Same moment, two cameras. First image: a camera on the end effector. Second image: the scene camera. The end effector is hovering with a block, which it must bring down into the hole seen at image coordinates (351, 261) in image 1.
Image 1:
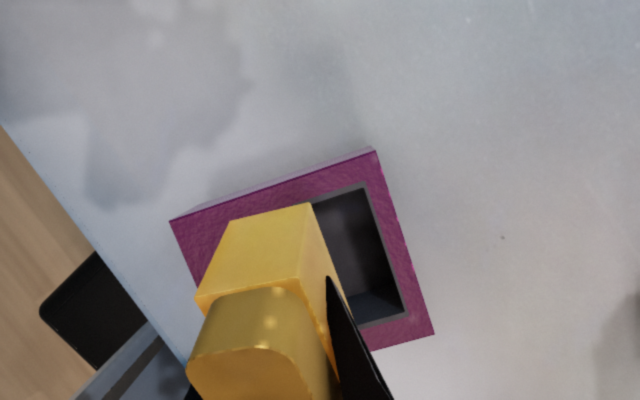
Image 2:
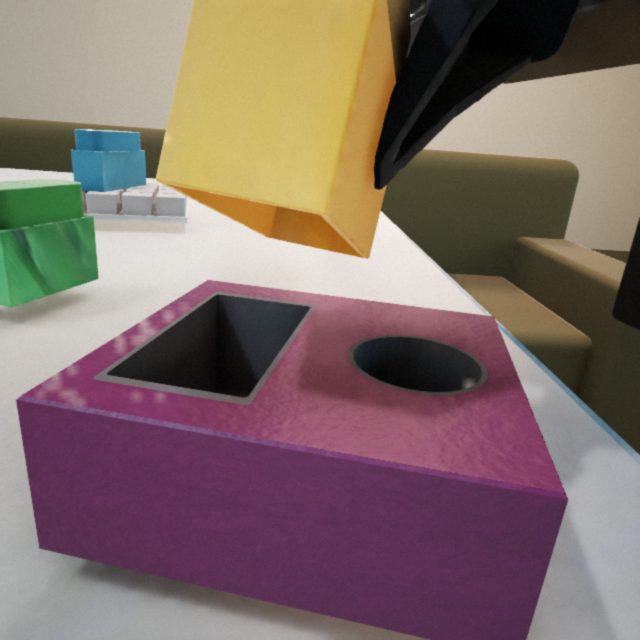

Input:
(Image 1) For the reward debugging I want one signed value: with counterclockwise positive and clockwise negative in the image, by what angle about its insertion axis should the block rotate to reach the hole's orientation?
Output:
3°
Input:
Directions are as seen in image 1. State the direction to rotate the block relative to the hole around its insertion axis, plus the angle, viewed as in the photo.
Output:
counterclockwise, 3°
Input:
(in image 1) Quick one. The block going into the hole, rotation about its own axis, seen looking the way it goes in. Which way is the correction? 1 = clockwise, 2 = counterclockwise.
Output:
2
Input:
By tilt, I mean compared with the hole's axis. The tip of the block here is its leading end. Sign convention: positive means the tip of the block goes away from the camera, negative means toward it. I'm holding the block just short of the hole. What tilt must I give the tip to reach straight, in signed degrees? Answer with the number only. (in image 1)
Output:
19
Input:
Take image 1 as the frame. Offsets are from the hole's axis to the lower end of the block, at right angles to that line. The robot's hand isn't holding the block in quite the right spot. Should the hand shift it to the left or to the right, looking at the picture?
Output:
It should shift it to the right.
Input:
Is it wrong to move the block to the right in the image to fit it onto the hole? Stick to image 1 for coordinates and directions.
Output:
No
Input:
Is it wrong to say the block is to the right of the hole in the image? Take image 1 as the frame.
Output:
Yes
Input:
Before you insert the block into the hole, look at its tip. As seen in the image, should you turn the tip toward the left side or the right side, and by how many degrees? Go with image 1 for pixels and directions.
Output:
The right side, 3 degrees
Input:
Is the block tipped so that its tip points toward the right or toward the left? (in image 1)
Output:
Its tip points toward the left.
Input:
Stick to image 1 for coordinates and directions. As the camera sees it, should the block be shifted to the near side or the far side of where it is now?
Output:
the far side
